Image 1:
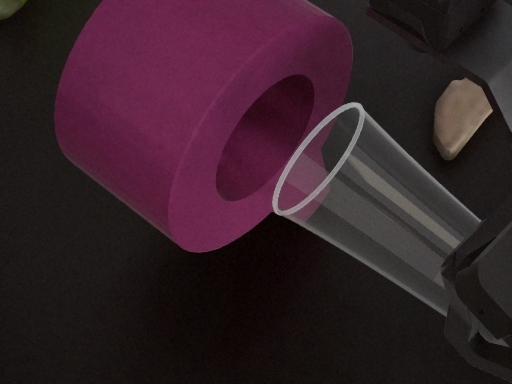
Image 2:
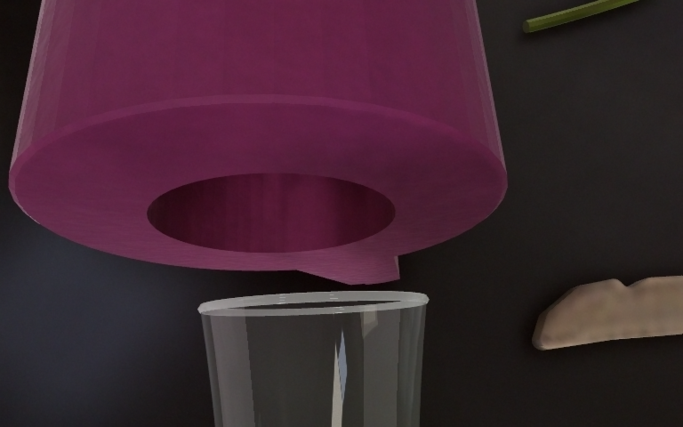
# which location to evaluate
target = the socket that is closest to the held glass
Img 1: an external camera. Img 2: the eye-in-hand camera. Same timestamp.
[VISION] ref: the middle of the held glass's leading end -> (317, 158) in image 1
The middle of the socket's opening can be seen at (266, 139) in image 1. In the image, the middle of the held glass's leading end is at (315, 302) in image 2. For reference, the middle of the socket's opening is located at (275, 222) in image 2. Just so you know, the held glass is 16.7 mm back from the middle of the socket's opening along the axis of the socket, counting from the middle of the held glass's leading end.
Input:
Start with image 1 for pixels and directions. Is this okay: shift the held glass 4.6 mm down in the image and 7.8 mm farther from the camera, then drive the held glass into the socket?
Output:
No. That move goes the wrong way. Swing the held glass's rear end 3° up in the image and 4° closer to the camera, pivoting on its leading end. Move the held glass 4.6 mm down in the image and 7.8 mm closer to the camera. Then slide it straight in.
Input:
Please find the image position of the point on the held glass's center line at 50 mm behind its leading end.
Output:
(430, 245)
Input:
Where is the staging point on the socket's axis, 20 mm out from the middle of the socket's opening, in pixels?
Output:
(310, 169)
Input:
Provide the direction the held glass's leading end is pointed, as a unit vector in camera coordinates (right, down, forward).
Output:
[-0.74, -0.59, 0.33]
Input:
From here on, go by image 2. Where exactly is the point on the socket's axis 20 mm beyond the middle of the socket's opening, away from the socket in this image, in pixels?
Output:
(276, 316)
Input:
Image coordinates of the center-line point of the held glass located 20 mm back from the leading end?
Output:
(318, 401)
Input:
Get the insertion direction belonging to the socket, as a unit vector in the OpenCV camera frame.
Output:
[-0.05, -0.94, 0.33]
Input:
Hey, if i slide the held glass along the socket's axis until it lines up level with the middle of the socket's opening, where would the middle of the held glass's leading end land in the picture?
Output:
(312, 227)
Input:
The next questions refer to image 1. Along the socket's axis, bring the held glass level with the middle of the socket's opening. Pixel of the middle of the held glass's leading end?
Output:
(281, 133)
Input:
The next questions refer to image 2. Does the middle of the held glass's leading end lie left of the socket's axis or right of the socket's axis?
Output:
Right
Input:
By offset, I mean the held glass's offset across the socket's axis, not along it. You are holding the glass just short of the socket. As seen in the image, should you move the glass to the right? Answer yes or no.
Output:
No
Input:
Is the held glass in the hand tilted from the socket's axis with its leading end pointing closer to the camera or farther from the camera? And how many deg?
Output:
Closer, 5°
